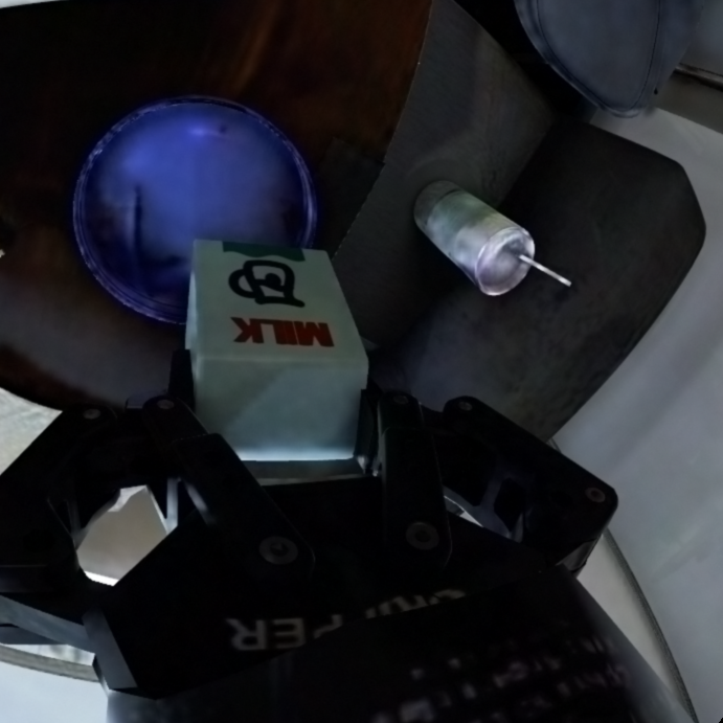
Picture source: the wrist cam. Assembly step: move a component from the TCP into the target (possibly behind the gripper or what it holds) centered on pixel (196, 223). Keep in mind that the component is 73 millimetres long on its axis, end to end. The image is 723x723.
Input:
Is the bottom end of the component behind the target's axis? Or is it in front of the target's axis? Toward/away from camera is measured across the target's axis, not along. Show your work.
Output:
Leading end at (252, 294), target at (196, 223)
Gap along the axis ≈ 7.3 mm
Pushed straight in, it lands at (250, 284)
Its miss has a component of 70.6 px away from the viewer
Scale that way ≈ 2.23 px/mm
Offset = 70.6 / 2.23 = 31.7 mm
Answer: behind
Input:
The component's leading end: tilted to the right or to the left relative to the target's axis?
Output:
right
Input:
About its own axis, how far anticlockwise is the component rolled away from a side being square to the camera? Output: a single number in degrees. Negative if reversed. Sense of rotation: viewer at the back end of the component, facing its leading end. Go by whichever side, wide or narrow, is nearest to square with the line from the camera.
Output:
-16
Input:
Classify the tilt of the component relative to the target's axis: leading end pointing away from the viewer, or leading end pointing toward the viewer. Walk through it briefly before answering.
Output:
Leading end at (252, 294)
50 mm back along its center line: (266, 396)
If it were straight, that would be at (273, 379)
The difference has a component of 16.3 px away from the viewer
At about 2.21 px/mm, that's 16.3 / 2.21 = 7.4 mm
Its back end leans asin(7.4 / 50) = 9° that way, so its leading end points toward the viewer
Answer: toward
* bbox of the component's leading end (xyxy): [183, 237, 329, 340]
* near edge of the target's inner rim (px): (169, 104)
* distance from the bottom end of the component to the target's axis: 35.6 mm
